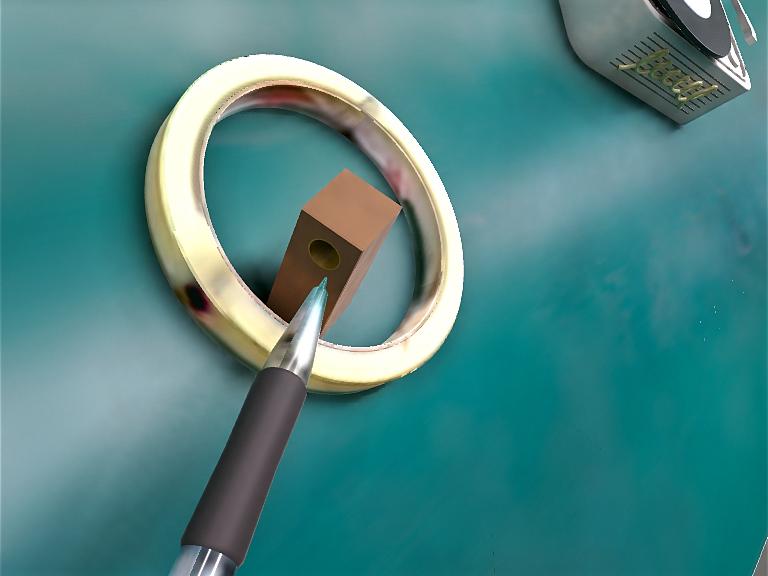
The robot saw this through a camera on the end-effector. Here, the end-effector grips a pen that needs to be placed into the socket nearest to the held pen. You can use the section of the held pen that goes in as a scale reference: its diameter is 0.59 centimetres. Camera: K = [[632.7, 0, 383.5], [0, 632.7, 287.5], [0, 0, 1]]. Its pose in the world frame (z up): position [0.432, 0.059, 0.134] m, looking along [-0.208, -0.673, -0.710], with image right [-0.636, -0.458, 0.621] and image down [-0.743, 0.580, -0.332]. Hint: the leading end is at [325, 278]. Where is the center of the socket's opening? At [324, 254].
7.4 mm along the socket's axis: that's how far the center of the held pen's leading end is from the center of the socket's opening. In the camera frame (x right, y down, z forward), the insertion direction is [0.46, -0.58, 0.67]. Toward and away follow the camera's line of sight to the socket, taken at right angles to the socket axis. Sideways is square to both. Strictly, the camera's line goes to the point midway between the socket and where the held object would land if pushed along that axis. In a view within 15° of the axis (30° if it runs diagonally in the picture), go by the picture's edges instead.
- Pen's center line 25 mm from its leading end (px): [284, 377]
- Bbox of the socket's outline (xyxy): [309, 239, 339, 268]
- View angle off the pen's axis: 49 degrees
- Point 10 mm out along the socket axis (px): [298, 281]
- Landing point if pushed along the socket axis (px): [344, 258]
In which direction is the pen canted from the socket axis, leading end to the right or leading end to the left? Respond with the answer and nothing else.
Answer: Left
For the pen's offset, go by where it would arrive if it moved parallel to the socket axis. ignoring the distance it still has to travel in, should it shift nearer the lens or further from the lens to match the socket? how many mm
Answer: further from the lens, 3.5 mm
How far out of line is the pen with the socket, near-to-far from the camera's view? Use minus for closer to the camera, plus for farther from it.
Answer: -3.5 mm
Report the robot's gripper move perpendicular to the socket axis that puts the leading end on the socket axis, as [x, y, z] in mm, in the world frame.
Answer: [3.0, 0.0, -4.0]
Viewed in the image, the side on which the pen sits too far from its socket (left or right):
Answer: Right
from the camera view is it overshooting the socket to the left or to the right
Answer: to the right
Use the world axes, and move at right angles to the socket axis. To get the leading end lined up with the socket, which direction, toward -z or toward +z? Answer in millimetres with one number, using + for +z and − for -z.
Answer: -4.0
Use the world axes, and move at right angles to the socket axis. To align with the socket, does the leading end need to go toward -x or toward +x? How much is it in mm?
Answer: 3.0 mm +x
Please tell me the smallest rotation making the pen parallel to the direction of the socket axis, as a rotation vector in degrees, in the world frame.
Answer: [-6, 0, -14]
